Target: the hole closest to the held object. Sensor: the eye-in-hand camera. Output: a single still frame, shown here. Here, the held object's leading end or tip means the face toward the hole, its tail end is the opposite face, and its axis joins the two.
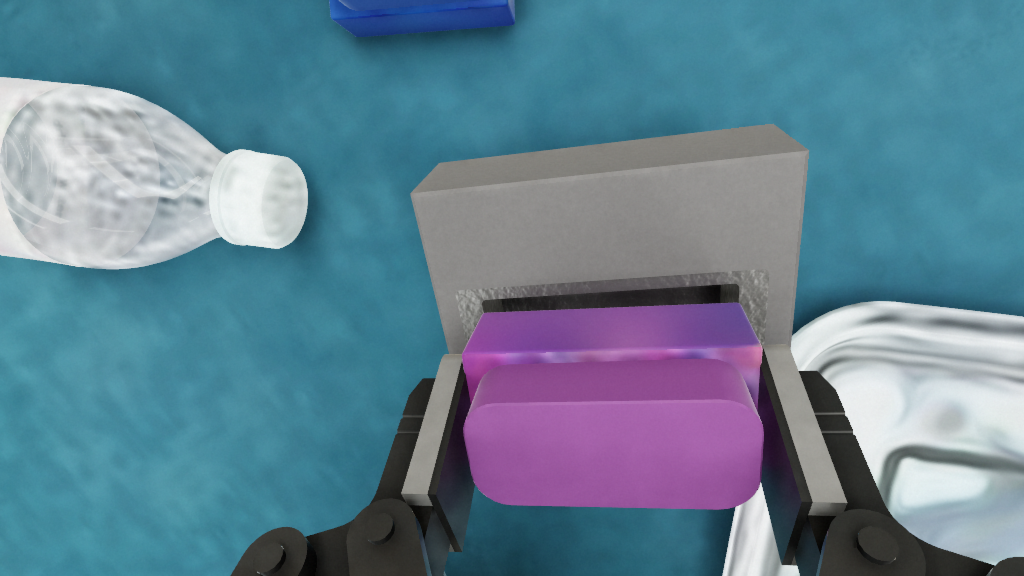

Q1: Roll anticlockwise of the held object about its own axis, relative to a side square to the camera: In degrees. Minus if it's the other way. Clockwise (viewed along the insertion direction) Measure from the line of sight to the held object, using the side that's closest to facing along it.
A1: 1

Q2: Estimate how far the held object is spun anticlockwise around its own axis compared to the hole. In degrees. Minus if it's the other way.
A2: -1

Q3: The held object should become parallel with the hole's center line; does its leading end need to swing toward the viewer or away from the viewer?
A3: toward

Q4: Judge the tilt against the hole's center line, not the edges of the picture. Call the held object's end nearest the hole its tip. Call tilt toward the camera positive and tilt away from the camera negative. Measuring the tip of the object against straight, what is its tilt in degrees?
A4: -5°

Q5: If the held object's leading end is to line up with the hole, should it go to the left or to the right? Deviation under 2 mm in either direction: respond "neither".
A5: neither

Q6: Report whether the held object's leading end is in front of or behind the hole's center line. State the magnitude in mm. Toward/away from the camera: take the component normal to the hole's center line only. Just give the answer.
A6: in front, 0.4 mm

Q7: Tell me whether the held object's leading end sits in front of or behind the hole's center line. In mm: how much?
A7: in front, 0.4 mm
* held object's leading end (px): (608, 361)
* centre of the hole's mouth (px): (609, 346)
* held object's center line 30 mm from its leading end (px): (610, 438)
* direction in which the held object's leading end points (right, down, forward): [0.15, -0.39, 0.91]
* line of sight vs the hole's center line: 34 degrees
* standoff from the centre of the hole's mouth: 7.3 mm
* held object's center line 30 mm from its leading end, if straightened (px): (611, 447)
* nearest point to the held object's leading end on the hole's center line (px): (609, 362)
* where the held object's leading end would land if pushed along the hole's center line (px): (608, 345)
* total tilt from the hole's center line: 5 degrees
